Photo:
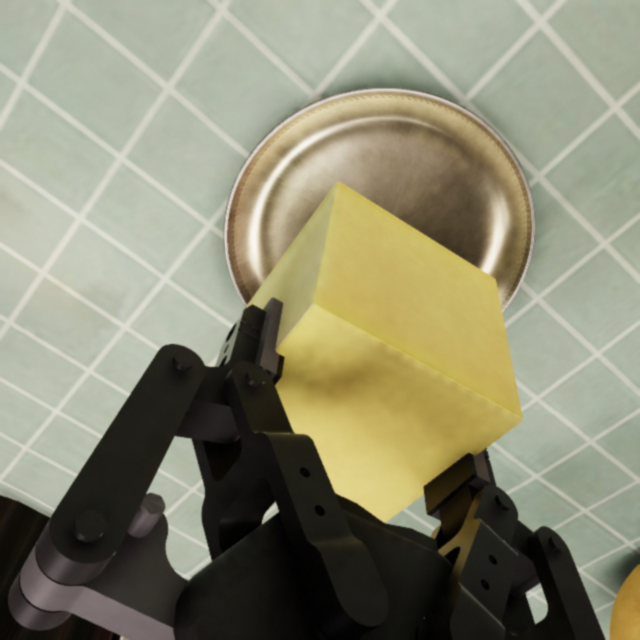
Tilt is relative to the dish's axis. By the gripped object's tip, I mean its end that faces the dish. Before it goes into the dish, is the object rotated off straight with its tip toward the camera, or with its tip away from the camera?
It's rotated with its tip toward the camera.
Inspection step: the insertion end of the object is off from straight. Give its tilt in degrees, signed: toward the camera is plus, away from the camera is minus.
6.9°
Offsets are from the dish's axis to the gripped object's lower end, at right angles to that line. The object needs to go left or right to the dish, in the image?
Right
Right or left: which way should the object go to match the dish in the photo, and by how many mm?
Right, 7 mm
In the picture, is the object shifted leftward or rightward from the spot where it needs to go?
It's shifted leftward.
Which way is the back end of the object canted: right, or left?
It's canted left.
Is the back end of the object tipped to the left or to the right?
left
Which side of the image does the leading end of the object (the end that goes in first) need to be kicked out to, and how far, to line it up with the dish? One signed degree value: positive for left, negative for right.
5.0°
